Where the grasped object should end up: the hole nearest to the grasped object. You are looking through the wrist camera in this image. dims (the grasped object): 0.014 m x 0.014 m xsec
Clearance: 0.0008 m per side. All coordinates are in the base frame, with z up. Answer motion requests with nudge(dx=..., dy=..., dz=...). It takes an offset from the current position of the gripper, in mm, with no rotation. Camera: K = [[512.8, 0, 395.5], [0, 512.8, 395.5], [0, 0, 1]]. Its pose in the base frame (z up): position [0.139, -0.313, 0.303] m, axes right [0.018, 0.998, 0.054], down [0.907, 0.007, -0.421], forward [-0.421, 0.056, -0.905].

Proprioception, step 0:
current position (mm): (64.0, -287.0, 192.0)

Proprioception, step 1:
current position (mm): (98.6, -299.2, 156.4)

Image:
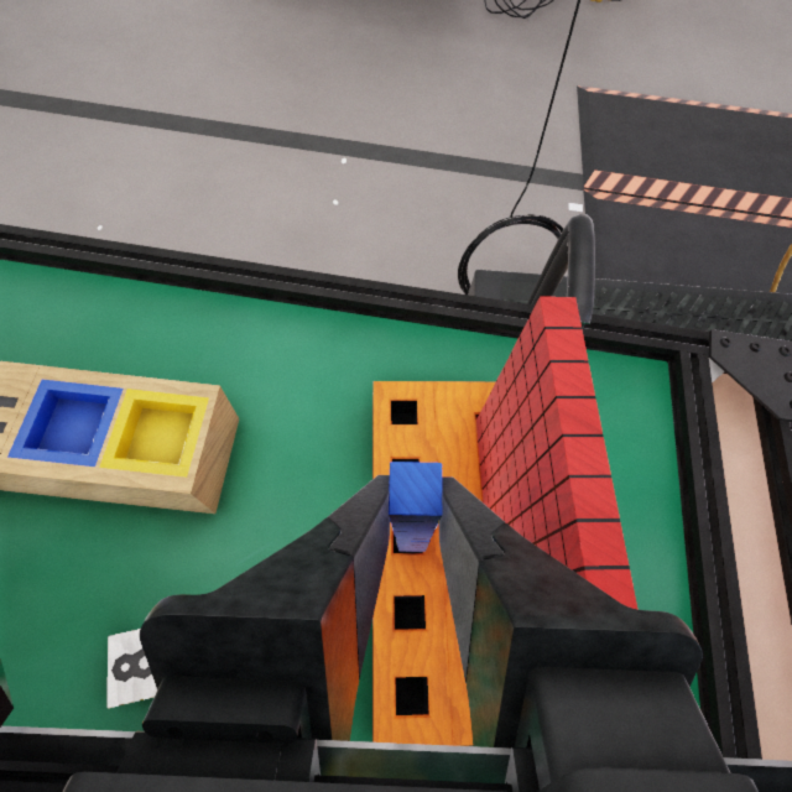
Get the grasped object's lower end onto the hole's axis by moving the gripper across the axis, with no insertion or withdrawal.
nudge(dx=-0.4, dy=-2.1, dz=0.0)
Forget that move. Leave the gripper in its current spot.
nudge(dx=0.0, dy=0.0, dz=0.0)
